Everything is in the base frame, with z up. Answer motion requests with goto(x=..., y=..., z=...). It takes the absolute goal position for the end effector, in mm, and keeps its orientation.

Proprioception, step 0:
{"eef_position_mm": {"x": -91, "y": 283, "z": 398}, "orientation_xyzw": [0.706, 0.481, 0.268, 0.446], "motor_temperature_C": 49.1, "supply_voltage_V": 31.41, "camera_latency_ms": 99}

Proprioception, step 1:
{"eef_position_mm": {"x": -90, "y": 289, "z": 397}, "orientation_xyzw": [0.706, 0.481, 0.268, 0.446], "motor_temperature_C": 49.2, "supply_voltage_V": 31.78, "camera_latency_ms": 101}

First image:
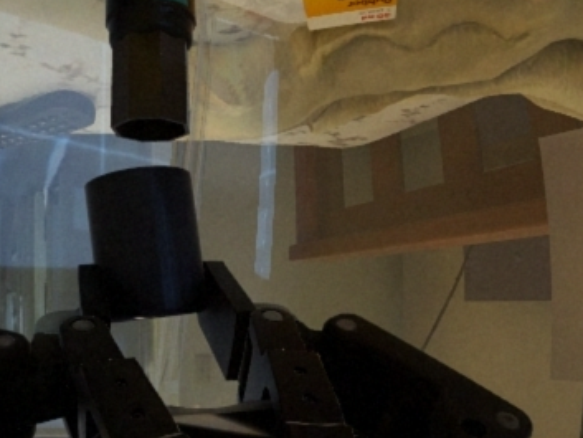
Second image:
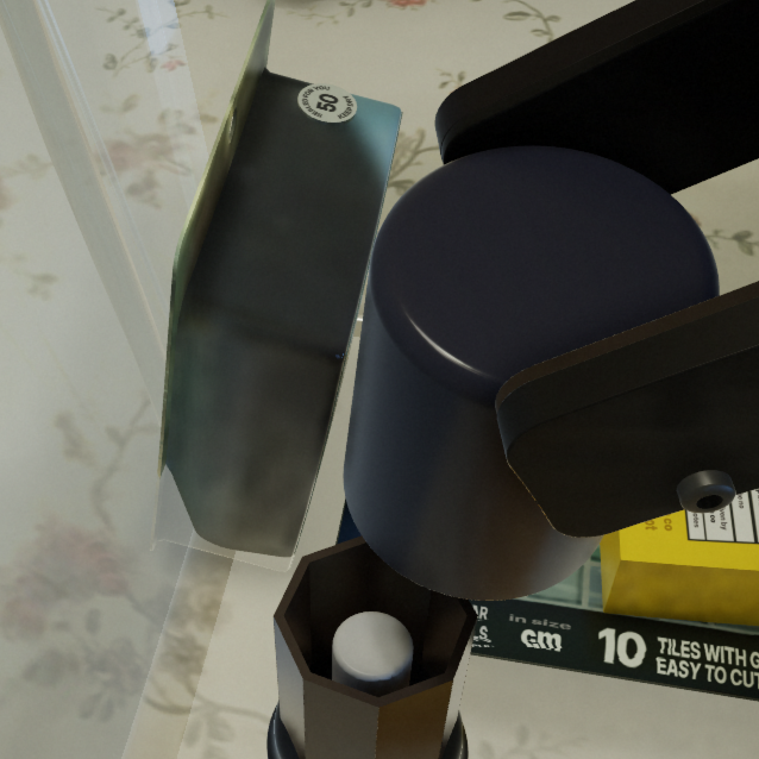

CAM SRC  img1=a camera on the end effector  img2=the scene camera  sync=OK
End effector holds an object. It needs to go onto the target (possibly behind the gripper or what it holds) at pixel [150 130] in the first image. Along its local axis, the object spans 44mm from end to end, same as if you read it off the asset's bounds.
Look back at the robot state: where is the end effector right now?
{"x": -90, "y": 289, "z": 397}
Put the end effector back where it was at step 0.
goto(x=-91, y=283, z=398)
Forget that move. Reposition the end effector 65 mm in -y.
goto(x=-90, y=224, z=397)
